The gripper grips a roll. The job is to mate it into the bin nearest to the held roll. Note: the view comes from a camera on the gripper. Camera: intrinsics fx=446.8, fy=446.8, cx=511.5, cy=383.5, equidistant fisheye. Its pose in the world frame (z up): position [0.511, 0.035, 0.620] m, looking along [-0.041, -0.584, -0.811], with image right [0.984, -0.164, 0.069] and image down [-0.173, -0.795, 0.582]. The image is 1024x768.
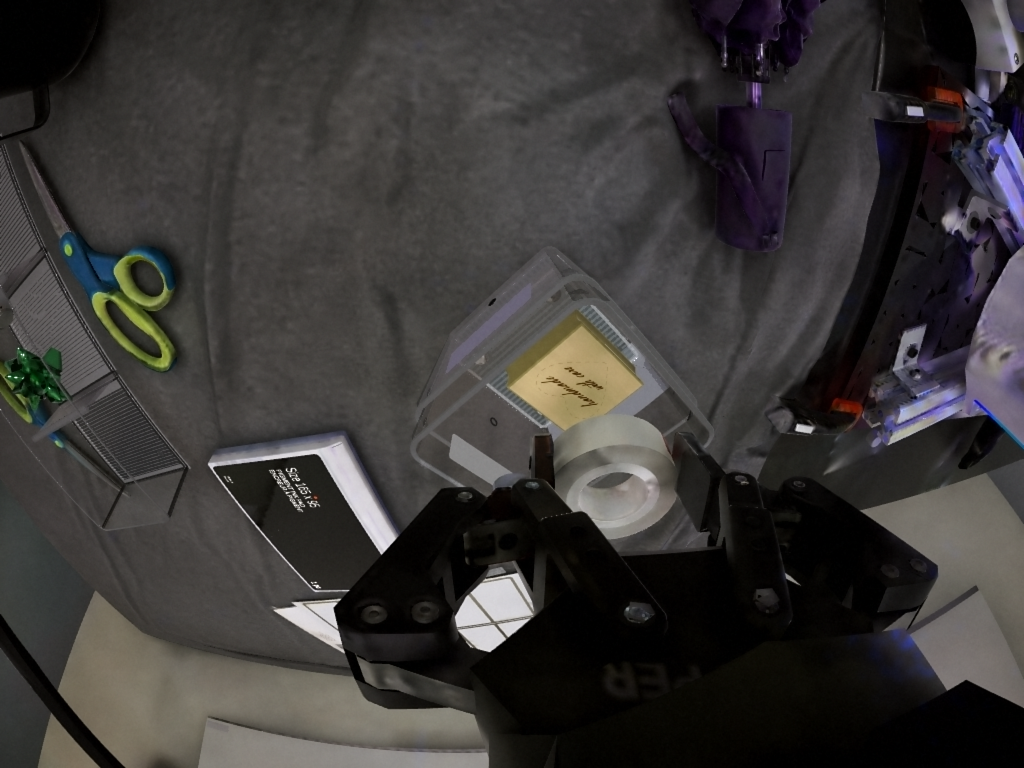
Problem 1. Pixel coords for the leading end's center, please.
(606,464)
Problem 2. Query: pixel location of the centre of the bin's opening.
(571,446)
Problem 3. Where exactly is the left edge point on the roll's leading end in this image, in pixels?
(545,479)
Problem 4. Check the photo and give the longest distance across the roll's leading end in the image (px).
127 px
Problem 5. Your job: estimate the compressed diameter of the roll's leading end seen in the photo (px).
91 px
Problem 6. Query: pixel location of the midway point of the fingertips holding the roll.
(612,455)
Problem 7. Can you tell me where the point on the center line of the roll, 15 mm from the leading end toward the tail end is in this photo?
(612,490)
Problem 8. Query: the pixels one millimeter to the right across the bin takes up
2.4
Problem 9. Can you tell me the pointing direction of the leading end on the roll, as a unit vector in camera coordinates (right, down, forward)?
[0.02, -0.53, 0.85]
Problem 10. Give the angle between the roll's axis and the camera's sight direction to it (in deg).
44°
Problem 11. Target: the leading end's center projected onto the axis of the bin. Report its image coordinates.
(574,456)
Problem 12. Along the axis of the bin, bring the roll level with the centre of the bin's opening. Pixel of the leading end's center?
(603,455)
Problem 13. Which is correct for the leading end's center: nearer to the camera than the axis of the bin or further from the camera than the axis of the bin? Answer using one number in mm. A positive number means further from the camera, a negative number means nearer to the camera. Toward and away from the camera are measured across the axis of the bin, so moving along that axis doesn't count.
10.6
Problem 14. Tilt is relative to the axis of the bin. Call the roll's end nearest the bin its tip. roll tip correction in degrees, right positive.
-4
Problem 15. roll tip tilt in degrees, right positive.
4
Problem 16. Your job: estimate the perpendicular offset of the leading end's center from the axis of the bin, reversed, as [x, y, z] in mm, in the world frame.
[-13.4, 8.8, 0.0]
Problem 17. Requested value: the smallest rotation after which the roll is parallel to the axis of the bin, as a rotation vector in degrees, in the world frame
[4, 4, 0]
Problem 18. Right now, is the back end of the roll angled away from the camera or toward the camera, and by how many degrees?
Toward the camera, 5 degrees
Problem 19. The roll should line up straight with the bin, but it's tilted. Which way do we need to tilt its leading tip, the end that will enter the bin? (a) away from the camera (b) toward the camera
b
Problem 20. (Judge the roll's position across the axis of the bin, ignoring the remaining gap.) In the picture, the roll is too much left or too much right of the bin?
Too much right
